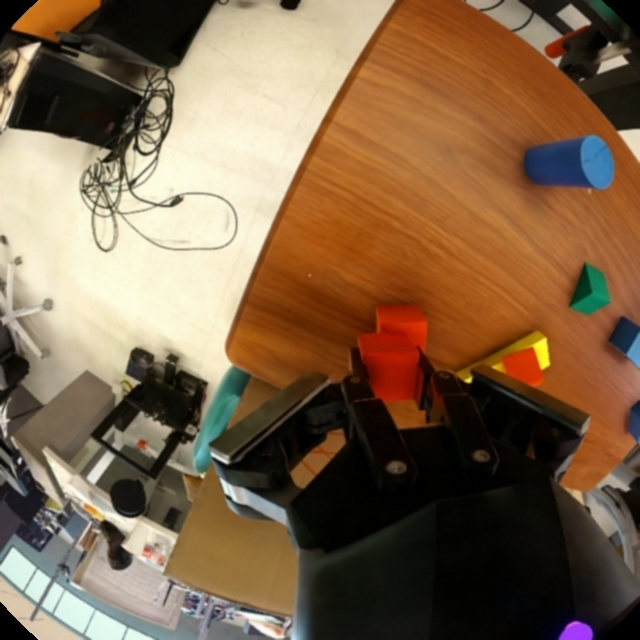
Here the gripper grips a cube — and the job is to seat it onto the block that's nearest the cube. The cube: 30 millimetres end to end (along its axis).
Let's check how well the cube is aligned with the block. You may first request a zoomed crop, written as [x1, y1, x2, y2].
[290, 280, 450, 440]
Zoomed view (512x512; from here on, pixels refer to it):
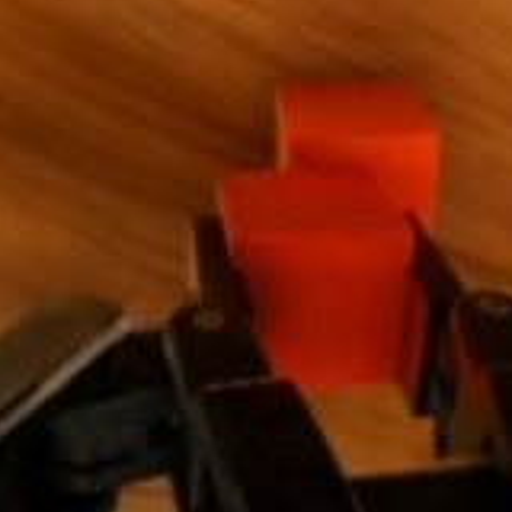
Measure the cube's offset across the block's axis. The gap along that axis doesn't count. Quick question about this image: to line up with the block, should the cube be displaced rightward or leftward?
It should be displaced rightward.
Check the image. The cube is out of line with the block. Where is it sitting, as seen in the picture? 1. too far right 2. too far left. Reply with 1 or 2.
2
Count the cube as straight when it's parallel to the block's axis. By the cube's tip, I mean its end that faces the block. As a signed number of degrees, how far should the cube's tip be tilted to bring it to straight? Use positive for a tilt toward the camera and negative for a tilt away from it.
+4°
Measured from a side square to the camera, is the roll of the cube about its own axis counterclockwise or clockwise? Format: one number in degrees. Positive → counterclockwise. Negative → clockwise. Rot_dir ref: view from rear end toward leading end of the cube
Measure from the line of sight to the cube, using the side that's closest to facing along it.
-19
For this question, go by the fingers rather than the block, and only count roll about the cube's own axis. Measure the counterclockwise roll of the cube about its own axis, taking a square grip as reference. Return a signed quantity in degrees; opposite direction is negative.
2
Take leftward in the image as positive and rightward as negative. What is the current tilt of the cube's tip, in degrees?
5°
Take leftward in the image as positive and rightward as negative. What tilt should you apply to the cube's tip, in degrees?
-5°
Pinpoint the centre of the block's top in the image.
[362, 206]
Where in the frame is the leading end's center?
[294, 238]
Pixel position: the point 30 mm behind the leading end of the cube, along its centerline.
[322, 315]
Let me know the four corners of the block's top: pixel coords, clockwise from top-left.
[289, 137], [441, 132], [428, 269], [287, 275]
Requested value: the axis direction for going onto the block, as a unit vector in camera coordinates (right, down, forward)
[0.10, -0.40, 0.91]
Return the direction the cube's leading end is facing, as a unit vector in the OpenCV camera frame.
[0.04, -0.30, 0.95]
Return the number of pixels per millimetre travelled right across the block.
5.2
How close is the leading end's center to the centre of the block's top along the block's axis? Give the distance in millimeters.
3 mm
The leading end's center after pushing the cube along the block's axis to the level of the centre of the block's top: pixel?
[293, 231]
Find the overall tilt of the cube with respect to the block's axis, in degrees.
7°
